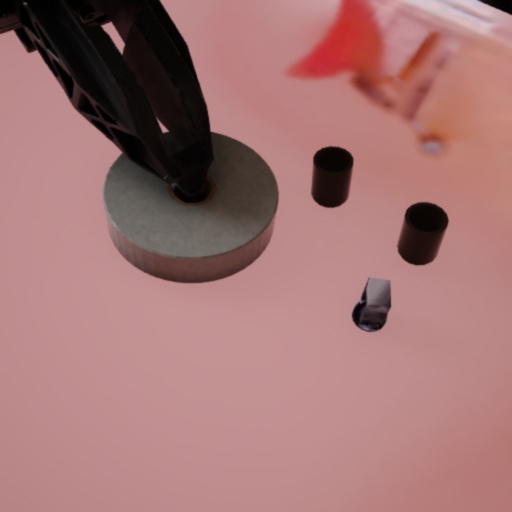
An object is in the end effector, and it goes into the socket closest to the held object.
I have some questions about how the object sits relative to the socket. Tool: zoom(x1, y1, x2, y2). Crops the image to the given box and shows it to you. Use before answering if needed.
zoom(130, 120, 230, 220)
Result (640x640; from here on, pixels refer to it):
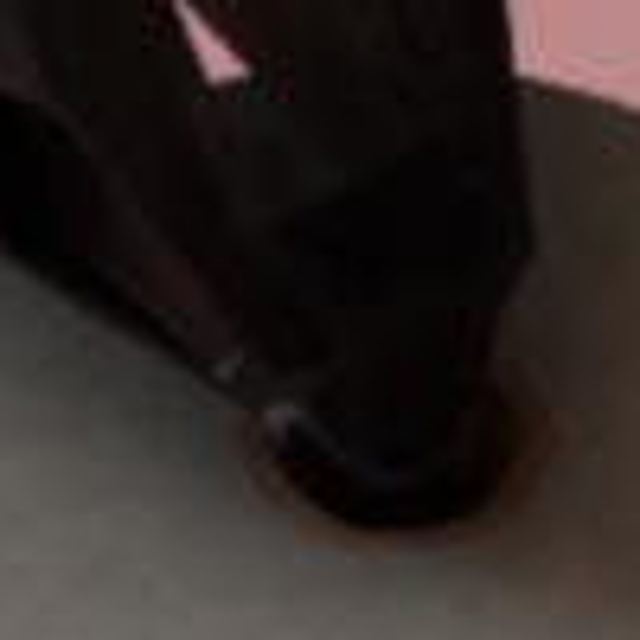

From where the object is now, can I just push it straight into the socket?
No. Tilt the object's top 5.6° left and 9.1° to the far side, pivoting on its leading end. Move the object 1.5 mm right and 0.8 mm to the far side. Then slide it straight in.
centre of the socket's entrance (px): (396, 436)
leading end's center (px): (368, 405)
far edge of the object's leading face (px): (369, 317)
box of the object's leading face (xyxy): [262, 318, 472, 494]
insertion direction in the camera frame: [-0.08, 0.60, 0.80]
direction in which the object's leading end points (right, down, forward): [-0.19, 0.46, 0.87]
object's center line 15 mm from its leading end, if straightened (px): (366, 203)
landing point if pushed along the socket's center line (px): (368, 446)
